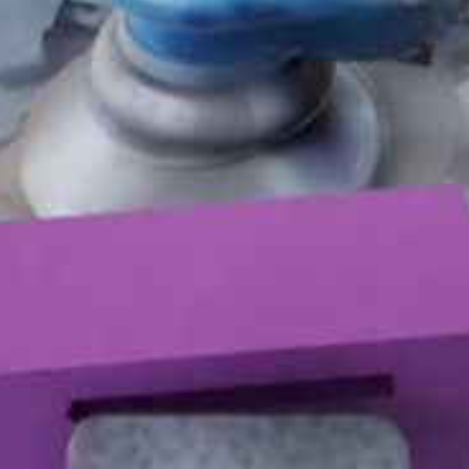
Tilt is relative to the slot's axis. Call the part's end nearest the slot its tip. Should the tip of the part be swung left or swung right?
It should be swung left.
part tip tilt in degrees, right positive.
5
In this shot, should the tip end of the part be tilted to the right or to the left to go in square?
It should be tilted to the left.
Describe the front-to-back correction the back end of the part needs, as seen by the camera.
Leaning toward the camera
